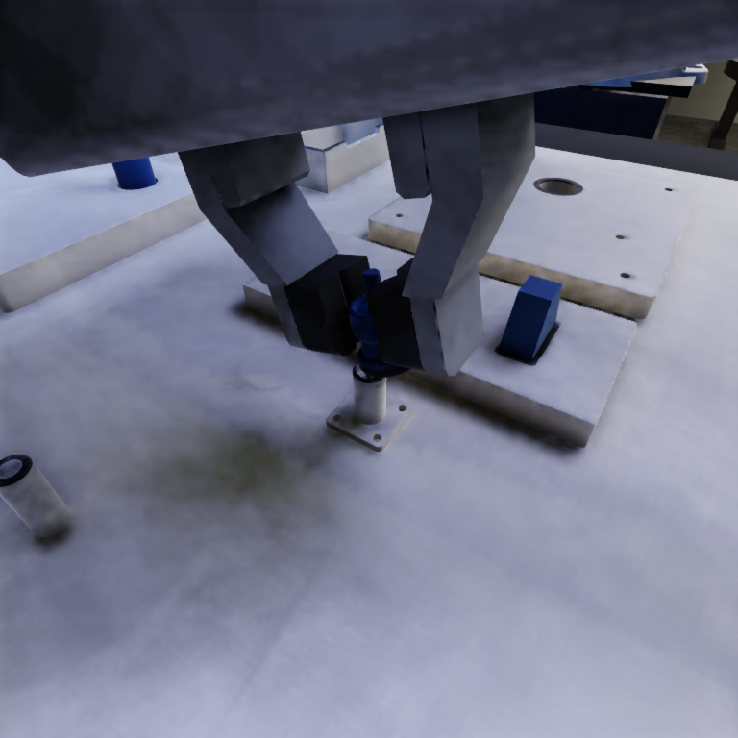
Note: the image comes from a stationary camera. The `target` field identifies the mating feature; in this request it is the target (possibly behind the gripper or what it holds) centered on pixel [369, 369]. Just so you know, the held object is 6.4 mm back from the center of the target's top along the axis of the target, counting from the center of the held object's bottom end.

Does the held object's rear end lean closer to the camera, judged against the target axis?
no
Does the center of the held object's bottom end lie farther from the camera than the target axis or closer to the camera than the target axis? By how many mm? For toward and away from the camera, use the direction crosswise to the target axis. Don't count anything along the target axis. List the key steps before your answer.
Leading end at [390, 360], target at [369, 369]
Gap along the axis ≈ 6.4 mm
Pushed straight on, it lands at [389, 381]
Its miss has a component of 11.0 px closer to the camera
Scale that way ≈ 2.8 px/mm
Offset = 11.0 / 2.8 = 3.9 mm
Answer: closer, 3.9 mm
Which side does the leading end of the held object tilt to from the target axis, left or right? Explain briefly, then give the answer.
Leading end at [390, 360]
20 mm back along its center line: [372, 279]
If it were straight, that would be at [392, 284]
The difference has a component of 19.9 px left
At about 4.91 px/mm, that's 19.9 / 4.91 = 4.1 mm
Its rear end leans asin(4.1 / 20) = 12° that way, so its leading end points right
Answer: right
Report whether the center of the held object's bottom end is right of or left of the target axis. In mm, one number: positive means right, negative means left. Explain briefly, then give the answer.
Leading end at [390, 360], target at [369, 369]
Gap along the axis ≈ 6.4 mm
Pushed straight on, it lands at [389, 381]
Its miss has a component of 19.9 px right
Scale that way ≈ 4.16 px/mm
Offset = 19.9 / 4.16 = 4.8 mm
Answer: +4.8
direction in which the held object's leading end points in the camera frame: [0.21, 0.83, 0.52]
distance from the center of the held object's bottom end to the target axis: 6.2 mm
